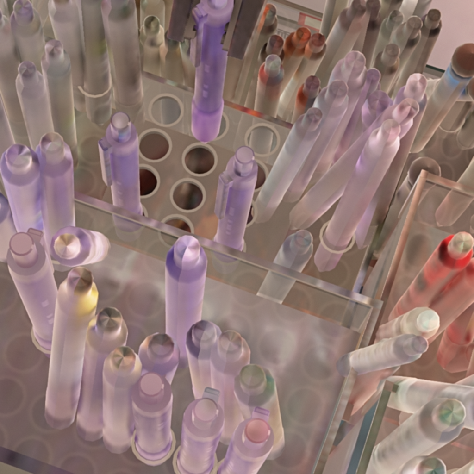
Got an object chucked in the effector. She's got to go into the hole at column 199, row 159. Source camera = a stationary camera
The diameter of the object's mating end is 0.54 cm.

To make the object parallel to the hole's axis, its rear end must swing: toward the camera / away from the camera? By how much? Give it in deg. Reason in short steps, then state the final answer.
Lower end at (204, 142)
50 mm back along its center line: (208, 97)
If it were straight, that would be at (208, 96)
The difference has a component of 0.8 px toward the camera
At about 2.71 px/mm, that's 0.8 / 2.71 = 0.3 mm
Its rear end leans asin(0.3 / 50) = 0° that way
Final answer: 0°
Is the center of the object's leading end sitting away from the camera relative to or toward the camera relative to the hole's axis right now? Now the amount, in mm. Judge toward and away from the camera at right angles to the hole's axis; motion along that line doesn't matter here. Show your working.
Lower end at (204, 142), hole at (199, 159)
Gap along the axis ≈ 4.9 mm
Pushed straight in, it lands at (203, 146)
Its miss has a component of 13.3 px away from the camera
Scale that way ≈ 2.49 px/mm
Offset = 13.3 / 2.49 = 5.3 mm
Final answer: Away, 5.3 mm
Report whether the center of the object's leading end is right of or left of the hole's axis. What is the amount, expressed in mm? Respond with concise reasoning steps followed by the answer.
Lower end at (204, 142), hole at (199, 159)
Gap along the axis ≈ 4.9 mm
Pushed straight in, it lands at (203, 146)
Its miss has a component of 3.0 px right
Scale that way ≈ 2.61 px/mm
Offset = 3.0 / 2.61 = 1.1 mm
Final answer: Right, 1.1 mm
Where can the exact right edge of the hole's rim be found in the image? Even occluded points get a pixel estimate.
(214, 160)
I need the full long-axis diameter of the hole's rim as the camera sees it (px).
30 px
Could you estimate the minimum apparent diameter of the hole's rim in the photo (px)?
29 px
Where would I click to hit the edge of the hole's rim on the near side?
(198, 173)
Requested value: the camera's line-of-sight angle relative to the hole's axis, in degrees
18°
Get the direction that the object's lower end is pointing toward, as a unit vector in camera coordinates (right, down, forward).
[-0.05, 0.25, 0.97]
